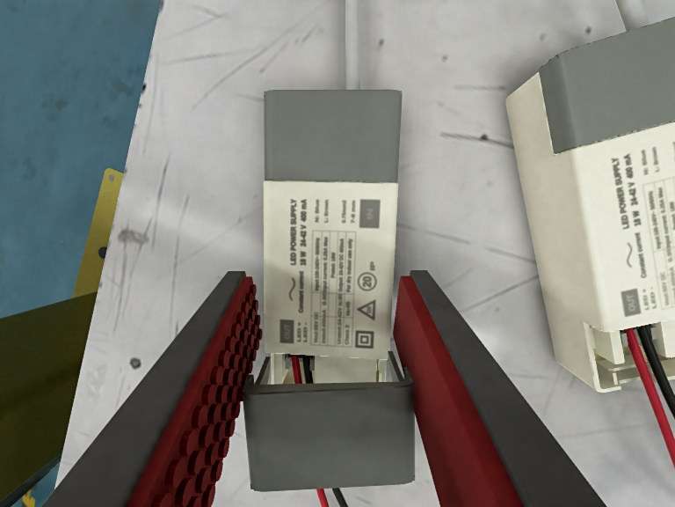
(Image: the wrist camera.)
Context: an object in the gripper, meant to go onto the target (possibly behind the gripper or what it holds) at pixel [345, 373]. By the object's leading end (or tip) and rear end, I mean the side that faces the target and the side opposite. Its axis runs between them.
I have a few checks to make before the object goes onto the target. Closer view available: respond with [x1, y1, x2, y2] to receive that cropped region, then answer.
[240, 290, 410, 460]
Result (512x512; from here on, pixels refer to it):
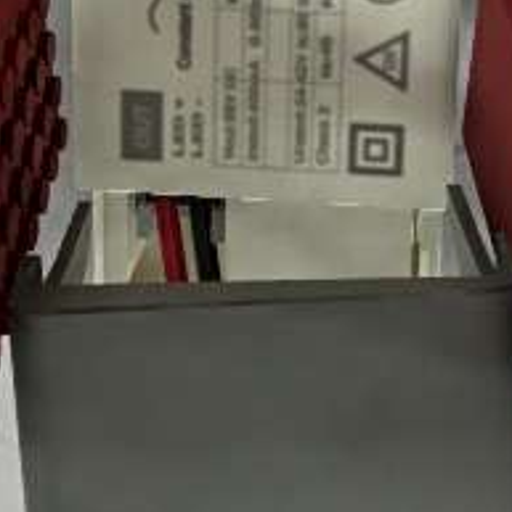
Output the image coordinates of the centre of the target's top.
(318, 251)
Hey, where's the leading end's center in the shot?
(274, 300)
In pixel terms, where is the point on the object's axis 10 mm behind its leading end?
(274, 372)
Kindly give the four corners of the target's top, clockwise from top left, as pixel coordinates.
(225, 189), (415, 198), (411, 312), (224, 302)
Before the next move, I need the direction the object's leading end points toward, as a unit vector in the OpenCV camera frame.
[-0.02, -0.13, 0.99]
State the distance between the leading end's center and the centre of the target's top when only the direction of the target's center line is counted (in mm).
10.1
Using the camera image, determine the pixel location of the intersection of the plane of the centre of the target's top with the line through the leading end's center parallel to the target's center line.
(283, 244)
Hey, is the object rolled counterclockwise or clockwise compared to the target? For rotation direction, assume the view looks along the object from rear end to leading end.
Counterclockwise
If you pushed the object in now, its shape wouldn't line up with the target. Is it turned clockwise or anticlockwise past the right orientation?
It's turned anticlockwise past it.
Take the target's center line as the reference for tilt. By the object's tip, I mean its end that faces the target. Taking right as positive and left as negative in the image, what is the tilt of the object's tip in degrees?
-5°
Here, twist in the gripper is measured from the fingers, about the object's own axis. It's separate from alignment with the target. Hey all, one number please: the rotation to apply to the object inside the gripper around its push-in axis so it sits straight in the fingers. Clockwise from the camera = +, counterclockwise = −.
2°
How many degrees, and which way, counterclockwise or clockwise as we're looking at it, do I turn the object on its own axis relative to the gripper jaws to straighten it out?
2 degrees clockwise
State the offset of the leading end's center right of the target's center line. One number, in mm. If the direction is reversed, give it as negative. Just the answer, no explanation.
-3.8
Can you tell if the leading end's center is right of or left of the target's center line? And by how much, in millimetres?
3.8 mm left
